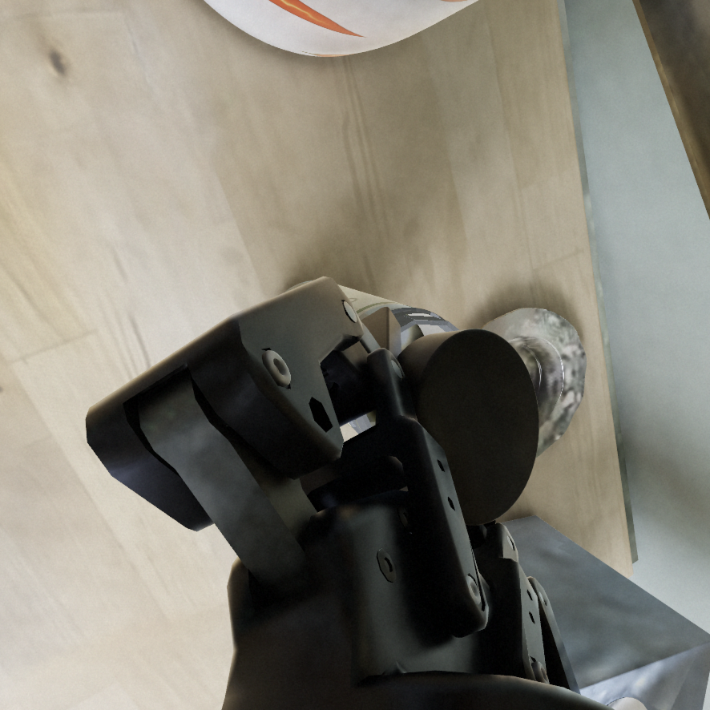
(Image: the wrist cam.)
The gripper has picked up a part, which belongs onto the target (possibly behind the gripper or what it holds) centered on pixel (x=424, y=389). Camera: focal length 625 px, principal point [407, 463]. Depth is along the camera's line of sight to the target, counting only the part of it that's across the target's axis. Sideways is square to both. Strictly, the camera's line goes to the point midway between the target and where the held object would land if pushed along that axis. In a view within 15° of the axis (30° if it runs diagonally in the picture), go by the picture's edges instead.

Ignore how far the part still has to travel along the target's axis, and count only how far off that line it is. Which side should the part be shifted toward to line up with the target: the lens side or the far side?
the far side
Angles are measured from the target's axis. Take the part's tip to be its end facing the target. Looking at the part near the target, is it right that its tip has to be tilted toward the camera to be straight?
No
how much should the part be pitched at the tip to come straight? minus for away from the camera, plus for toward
-8.6°
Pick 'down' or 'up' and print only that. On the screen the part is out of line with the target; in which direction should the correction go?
up
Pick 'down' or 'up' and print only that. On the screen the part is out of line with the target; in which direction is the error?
down
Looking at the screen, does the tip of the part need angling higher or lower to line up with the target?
Higher
